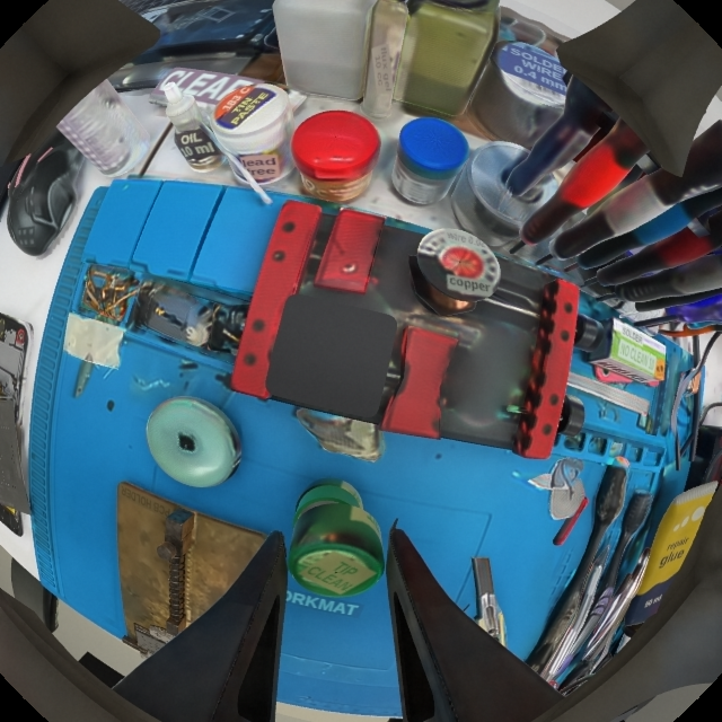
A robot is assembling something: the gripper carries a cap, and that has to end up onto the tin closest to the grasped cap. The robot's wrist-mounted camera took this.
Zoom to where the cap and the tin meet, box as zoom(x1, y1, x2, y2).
zoom(250, 450, 410, 610)
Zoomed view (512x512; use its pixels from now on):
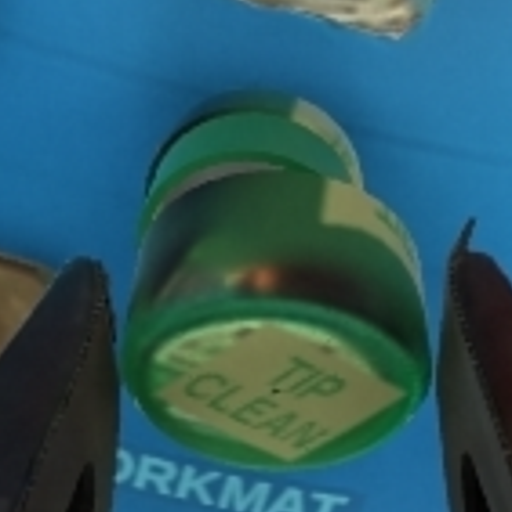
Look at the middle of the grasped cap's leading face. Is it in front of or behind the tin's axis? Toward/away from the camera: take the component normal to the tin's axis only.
in front
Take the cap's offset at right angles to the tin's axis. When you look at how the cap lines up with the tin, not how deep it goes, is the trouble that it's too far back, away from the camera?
No
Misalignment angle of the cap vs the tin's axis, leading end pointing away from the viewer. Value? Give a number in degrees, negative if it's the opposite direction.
-16
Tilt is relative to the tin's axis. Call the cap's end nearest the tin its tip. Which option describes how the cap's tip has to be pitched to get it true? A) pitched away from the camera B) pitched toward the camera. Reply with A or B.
A
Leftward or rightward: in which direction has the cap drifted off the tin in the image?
Rightward
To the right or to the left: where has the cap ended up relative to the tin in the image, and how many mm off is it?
To the right, 3.5 mm
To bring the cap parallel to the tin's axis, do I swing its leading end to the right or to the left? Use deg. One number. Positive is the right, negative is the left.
2
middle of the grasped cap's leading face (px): (278, 276)
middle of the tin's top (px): (248, 252)
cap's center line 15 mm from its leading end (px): (276, 377)
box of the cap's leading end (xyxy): [138, 170, 419, 365]
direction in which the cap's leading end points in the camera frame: [-0.04, -0.21, 0.98]
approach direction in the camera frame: [-0.04, 0.06, 1.00]
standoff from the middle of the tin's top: 10.1 mm
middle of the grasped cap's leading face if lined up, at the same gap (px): (243, 291)
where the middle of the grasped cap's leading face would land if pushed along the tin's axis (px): (280, 238)
